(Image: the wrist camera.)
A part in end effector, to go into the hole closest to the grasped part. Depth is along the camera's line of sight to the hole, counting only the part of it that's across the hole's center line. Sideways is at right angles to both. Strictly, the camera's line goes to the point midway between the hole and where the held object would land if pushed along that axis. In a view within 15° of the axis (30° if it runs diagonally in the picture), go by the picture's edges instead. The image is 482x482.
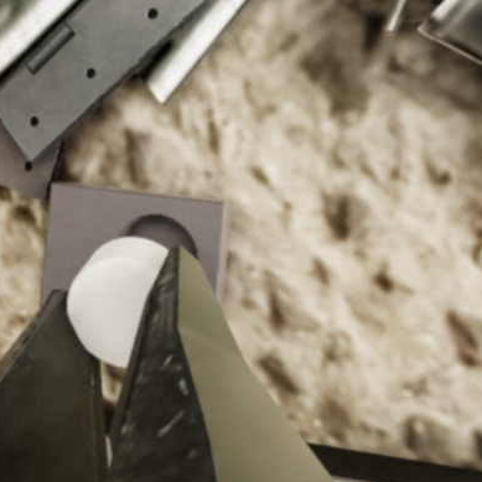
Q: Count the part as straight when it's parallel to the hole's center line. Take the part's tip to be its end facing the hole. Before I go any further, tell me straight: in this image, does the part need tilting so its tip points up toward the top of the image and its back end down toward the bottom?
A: No

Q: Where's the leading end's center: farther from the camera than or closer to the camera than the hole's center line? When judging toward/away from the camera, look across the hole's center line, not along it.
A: closer

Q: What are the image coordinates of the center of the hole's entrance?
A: (154, 258)

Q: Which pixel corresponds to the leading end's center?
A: (136, 287)

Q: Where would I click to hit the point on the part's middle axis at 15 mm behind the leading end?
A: (123, 315)

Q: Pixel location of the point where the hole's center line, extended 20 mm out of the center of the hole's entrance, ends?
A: (137, 267)

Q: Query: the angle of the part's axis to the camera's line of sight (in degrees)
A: 30°

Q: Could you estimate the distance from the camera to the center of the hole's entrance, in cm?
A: 18.5 cm

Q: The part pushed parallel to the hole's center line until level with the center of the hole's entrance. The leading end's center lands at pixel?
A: (178, 260)

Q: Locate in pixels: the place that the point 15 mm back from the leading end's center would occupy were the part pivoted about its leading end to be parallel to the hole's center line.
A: (116, 300)
